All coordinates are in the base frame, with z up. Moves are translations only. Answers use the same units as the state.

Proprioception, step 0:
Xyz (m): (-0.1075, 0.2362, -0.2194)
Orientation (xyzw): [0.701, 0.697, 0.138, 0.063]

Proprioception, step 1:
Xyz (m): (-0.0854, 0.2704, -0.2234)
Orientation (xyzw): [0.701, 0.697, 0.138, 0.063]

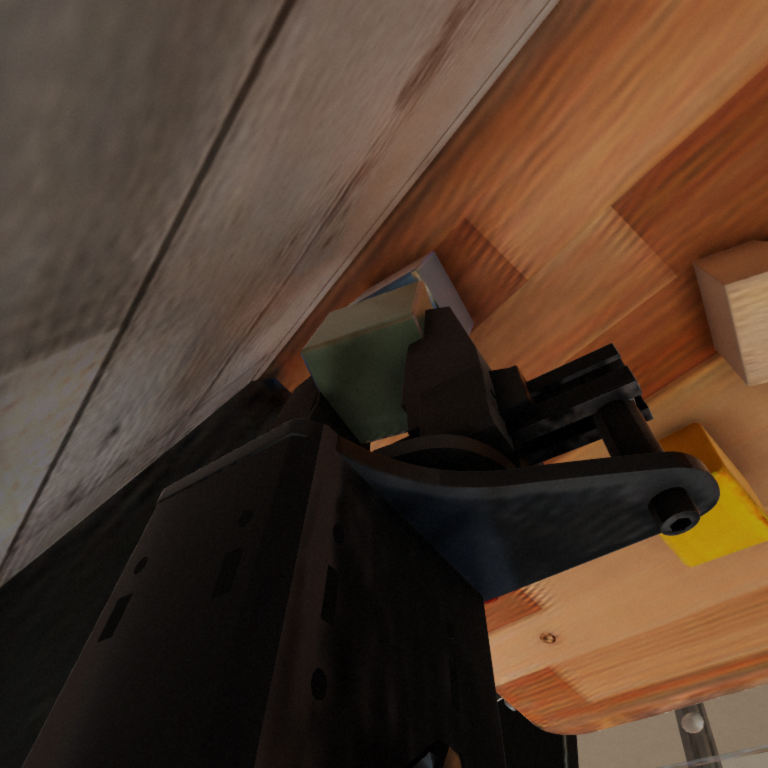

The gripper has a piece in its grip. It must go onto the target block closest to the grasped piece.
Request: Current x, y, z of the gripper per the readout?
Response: (-0.0854, 0.2704, -0.2234)
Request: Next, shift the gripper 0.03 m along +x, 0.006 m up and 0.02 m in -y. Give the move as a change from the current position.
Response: (0.0300, -0.0200, 0.0060)
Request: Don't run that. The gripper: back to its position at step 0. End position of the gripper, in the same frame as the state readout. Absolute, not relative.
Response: (-0.1075, 0.2362, -0.2194)
